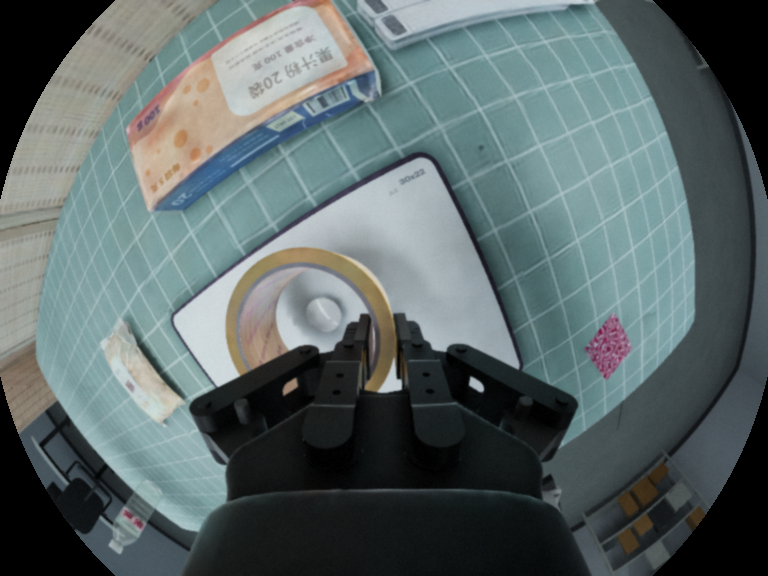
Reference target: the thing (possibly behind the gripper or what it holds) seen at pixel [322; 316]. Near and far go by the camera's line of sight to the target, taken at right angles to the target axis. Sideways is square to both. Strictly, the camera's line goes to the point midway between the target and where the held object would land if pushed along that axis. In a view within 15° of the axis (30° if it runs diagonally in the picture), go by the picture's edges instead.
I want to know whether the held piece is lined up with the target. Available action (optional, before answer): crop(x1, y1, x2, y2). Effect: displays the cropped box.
crop(220, 240, 450, 470)
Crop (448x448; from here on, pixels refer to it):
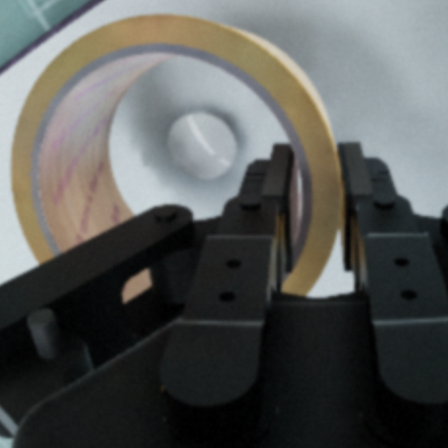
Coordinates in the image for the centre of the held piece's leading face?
(204, 155)
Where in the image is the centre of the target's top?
(199, 149)
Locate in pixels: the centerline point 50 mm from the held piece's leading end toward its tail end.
(167, 190)
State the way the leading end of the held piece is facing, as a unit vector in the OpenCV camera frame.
[-0.01, -0.08, 1.00]
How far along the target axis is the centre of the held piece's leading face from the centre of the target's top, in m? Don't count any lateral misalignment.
0.0183 m
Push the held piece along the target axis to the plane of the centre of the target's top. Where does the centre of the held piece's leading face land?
(213, 137)
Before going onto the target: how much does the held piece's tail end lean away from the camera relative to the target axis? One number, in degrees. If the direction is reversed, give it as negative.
-10
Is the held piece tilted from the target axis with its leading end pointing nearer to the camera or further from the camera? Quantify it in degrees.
Further, 10 degrees
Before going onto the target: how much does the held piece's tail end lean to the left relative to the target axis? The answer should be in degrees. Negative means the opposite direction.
5
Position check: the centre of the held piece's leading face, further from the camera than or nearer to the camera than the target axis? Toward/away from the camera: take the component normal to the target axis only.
Nearer
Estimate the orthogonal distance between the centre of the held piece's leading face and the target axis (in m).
0.0080 m
